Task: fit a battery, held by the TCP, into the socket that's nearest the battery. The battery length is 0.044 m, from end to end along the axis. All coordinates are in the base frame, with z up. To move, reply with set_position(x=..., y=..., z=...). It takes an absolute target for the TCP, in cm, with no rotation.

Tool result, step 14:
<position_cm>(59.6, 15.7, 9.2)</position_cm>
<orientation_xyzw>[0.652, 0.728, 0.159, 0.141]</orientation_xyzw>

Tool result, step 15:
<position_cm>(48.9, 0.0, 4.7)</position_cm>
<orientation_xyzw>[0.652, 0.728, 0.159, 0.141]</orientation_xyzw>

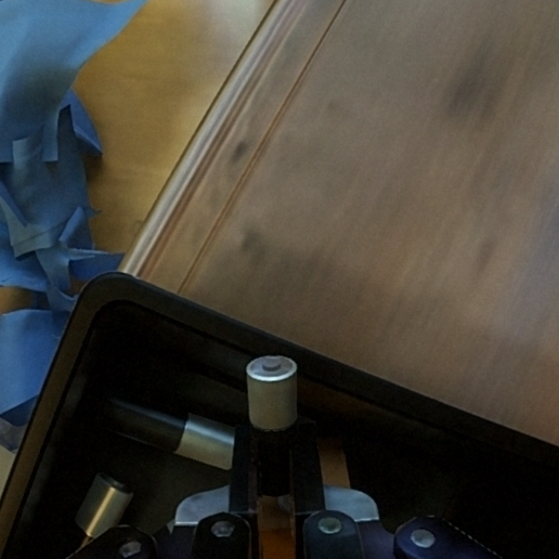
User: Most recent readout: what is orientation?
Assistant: [0.652, 0.728, 0.159, 0.141]
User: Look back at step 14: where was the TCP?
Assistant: (59.6, 15.7, 9.2)
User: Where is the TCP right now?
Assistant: (48.9, 0.0, 4.7)
